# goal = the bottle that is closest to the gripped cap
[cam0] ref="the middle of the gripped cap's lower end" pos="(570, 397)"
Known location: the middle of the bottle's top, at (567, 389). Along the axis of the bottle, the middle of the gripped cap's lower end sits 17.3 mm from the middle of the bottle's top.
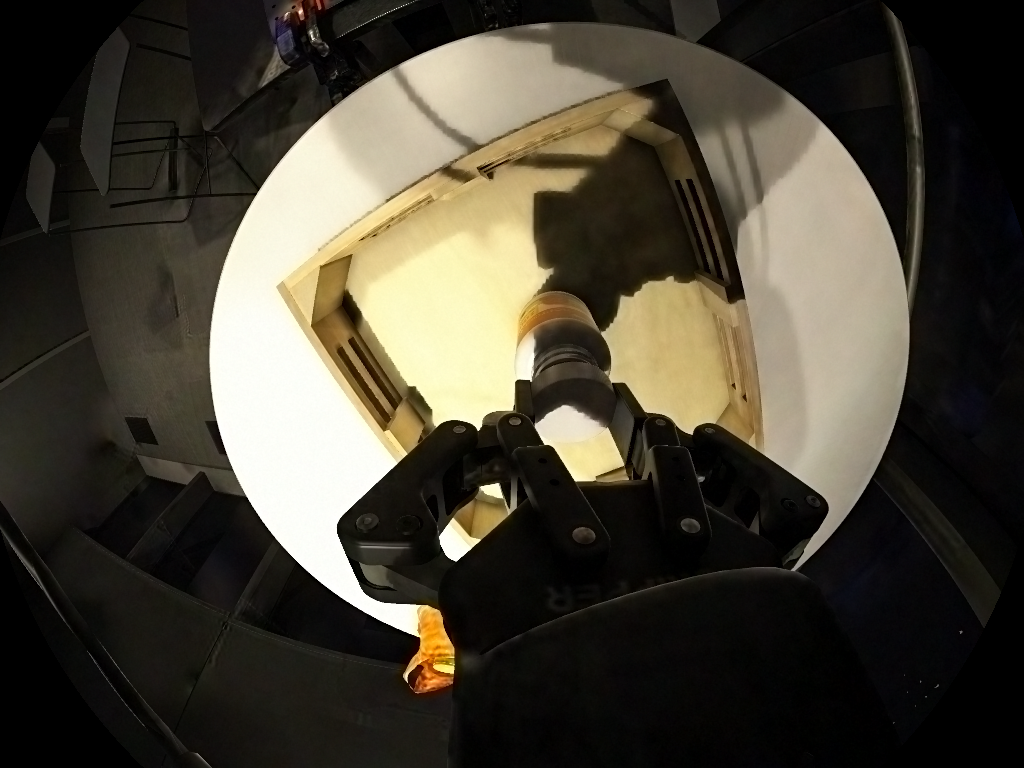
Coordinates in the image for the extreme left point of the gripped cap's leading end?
(527, 405)
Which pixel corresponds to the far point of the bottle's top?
(573, 417)
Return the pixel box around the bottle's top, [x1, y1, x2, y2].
[534, 357, 600, 417]
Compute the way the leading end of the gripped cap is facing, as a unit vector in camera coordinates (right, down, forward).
[0.00, -0.63, 0.78]
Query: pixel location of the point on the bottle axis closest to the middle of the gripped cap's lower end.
(571, 406)
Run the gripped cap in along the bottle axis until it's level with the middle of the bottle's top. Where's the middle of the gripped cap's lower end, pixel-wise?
(566, 380)
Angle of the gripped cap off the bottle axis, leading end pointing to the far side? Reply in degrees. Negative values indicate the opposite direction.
-11
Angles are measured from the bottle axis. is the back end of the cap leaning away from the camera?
yes
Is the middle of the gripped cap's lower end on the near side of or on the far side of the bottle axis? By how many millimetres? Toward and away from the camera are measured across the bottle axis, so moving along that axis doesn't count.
5 mm to the near side
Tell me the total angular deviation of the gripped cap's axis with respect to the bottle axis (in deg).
11
